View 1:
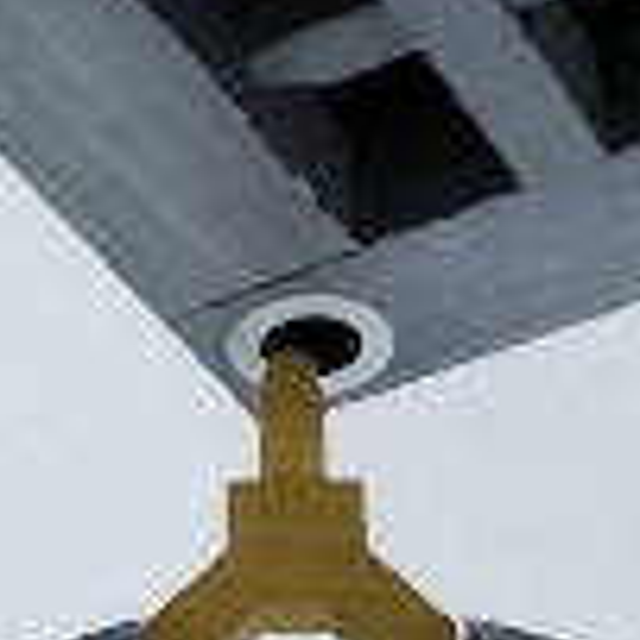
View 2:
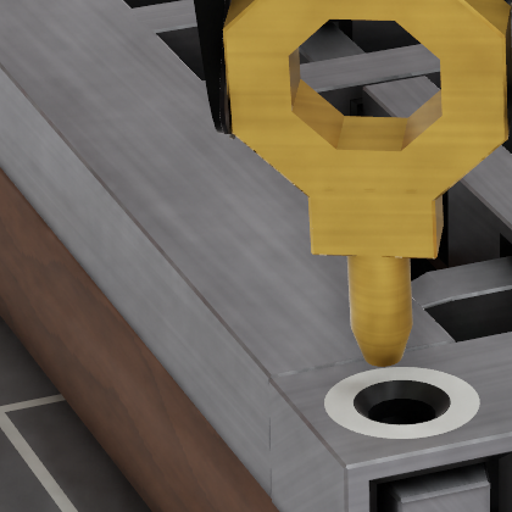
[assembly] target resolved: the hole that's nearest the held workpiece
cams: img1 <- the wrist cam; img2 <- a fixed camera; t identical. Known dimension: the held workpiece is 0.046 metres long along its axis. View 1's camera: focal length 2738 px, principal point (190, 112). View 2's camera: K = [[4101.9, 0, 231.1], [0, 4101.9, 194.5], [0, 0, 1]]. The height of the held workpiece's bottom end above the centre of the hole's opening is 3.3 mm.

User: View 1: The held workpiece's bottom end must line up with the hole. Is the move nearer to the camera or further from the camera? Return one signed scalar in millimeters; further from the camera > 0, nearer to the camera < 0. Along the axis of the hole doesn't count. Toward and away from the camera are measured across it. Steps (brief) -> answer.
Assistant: View 1: leading end at (289, 357), hole at (311, 346)
View 2: leading end at (383, 358), hole at (402, 402)
Let g be the gap along the axis, d the offset away from view 1's camera, and s the offset to the right in view 1
s ≈ -2.0 mm
In view 1 it looks 0.9 mm out along the axis: 0.79 g + 0.61 d = 0.9
In view 2 it looks 4.3 mm out along the axis: 0.89 g - 0.46 d - 0.03 s = 4.3
Solving: g = 3.3 mm, d = -2.8 mm
So: 2.8
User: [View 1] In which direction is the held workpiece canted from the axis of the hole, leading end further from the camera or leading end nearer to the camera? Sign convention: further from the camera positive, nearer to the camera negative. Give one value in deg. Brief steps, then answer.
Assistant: If it were straight, the held workpiece would be seen about 53° from end-on
It's seen about 61° from end-on
Its tail end leans 61 - 53 = 8° further from the camera, so its leading end points nearer to the camera
So: -8
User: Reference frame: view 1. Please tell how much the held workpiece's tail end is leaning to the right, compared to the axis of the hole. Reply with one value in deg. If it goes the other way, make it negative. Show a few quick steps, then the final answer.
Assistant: Leading end at (289, 357)
20 mm back along its center line: (296, 561)
If it were straight, that would be at (300, 545)
The difference has a component of 5.4 px to the left
At about 11.8 px/mm, that's 5.4 / 11.8 = 0.5 mm
Its tail end leans asin(0.5 / 20) = 1° that way, so its leading end points to the right
So: -1
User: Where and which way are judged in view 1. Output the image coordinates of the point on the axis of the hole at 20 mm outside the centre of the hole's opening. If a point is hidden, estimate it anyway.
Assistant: (322, 530)
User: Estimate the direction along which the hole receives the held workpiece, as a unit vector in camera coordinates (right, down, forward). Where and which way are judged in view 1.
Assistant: [-0.02, -0.74, 0.67]
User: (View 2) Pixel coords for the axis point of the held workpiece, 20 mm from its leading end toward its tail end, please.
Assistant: (374, 183)
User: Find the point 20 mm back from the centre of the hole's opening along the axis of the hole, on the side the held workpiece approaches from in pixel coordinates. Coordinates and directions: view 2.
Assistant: (400, 214)
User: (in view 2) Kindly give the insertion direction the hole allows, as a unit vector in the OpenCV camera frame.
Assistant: [0.02, 0.91, 0.42]
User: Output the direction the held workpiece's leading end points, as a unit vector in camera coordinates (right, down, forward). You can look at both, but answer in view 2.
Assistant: [0.06, 0.84, 0.53]
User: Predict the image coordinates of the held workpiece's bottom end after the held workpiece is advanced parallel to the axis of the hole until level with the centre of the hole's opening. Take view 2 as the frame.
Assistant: (383, 388)
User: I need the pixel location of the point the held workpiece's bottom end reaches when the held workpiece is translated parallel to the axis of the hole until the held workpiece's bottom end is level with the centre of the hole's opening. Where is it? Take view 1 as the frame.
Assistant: (288, 328)
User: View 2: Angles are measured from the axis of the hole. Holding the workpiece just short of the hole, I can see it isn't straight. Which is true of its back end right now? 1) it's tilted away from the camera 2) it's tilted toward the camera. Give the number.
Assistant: 2
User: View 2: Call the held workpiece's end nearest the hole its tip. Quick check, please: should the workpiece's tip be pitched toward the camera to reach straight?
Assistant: Yes
